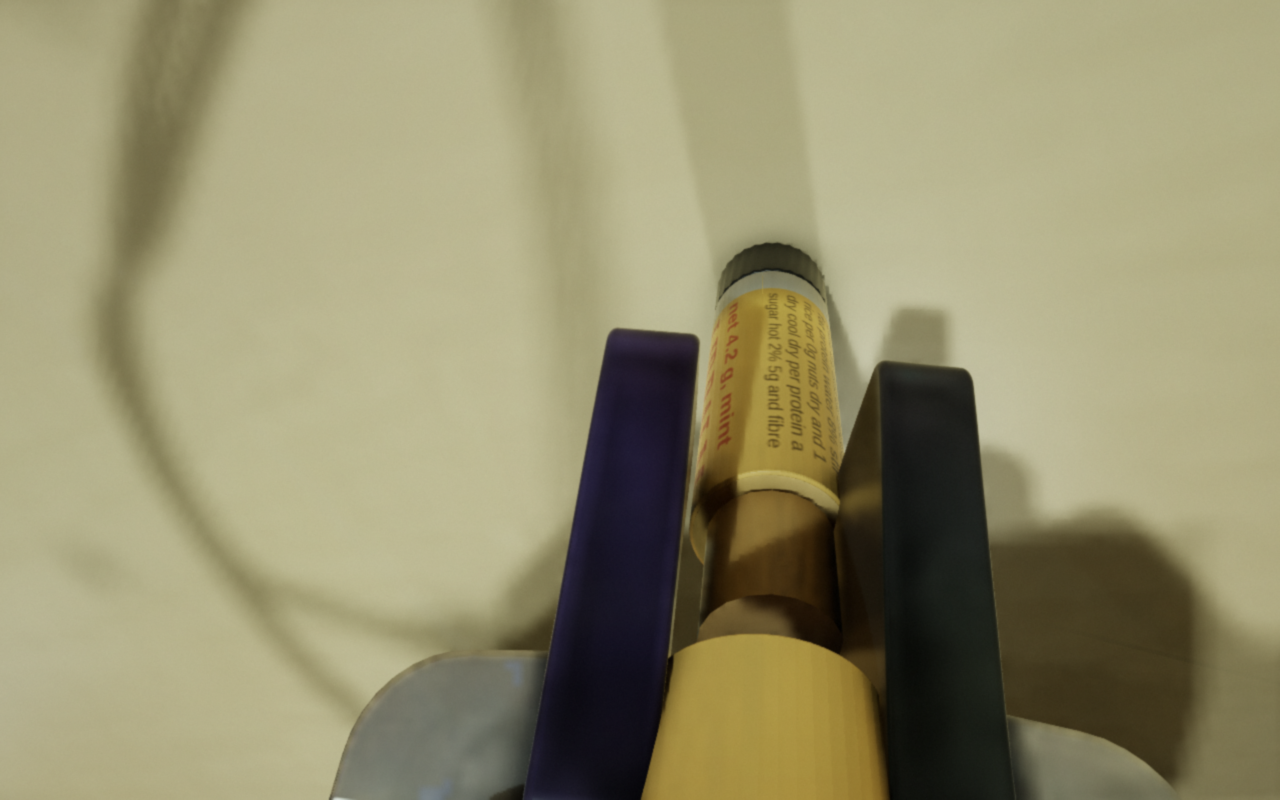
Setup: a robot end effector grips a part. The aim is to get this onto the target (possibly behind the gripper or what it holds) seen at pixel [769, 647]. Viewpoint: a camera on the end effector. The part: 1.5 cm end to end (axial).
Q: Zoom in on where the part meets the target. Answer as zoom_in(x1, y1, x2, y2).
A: zoom_in(470, 300, 970, 800)
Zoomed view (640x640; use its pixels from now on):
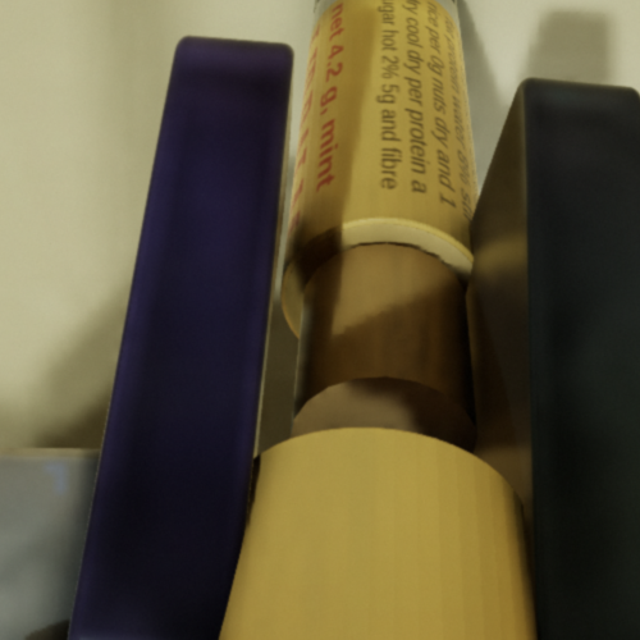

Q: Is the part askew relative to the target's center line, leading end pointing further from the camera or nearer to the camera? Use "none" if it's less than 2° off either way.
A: nearer

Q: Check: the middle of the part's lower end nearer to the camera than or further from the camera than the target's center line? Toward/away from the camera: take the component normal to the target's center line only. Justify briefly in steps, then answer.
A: Leading end at [373, 521], target at [383, 444]
Gap along the axis ≈ 11.0 mm
Pushed straight on, it lands at [375, 368]
Its miss has a component of 76.1 px nearer to the camera
Scale that way ≈ 11.79 px/mm
Offset = 76.1 / 11.79 = 6.5 mm
Answer: nearer

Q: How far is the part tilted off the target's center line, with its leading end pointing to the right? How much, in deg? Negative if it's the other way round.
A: 0
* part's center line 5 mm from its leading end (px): [371, 611]
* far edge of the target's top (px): [382, 507]
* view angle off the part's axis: 54°
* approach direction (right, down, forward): [0.12, -0.54, 0.83]
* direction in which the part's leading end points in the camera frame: [0.13, -0.58, 0.80]
